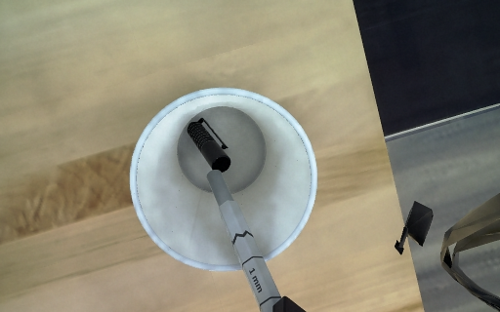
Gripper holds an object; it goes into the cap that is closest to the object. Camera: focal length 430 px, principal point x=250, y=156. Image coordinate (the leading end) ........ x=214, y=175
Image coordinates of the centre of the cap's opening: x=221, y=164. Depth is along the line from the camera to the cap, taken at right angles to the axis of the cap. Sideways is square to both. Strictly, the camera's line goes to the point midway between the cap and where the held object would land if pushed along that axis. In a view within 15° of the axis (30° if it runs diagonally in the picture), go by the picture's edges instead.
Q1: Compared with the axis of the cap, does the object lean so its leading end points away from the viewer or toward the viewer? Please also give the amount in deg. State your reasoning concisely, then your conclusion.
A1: If it were straight, the object would be seen about 41° from end-on
It's seen about 44° from end-on
Its tail end leans 44 - 41 = 3° away from the viewer, so its leading end points toward the viewer
=> toward, 3°
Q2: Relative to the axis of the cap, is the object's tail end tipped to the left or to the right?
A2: left
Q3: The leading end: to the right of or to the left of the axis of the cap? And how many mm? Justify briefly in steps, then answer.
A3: Leading end at x=214, y=175, cap at x=221, y=164
Gap along the axis ≈ 5.5 mm
Pushed straight in, it lands at x=210, y=170
Its miss has a component of 12.5 px to the left
Scale that way ≈ 1.71 px/mm
Offset = 12.5 / 1.71 = 7.3 mm
=> left, 7.3 mm
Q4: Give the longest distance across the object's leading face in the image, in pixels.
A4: 15 px
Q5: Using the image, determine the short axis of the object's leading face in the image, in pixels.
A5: 11 px
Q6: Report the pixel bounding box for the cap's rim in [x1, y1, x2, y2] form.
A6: [213, 157, 229, 172]
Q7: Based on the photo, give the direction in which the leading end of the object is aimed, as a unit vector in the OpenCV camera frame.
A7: [-0.34, -0.61, 0.72]
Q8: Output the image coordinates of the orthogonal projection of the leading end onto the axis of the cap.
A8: x=225, y=169
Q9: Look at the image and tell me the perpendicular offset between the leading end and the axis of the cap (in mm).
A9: 7.4 mm
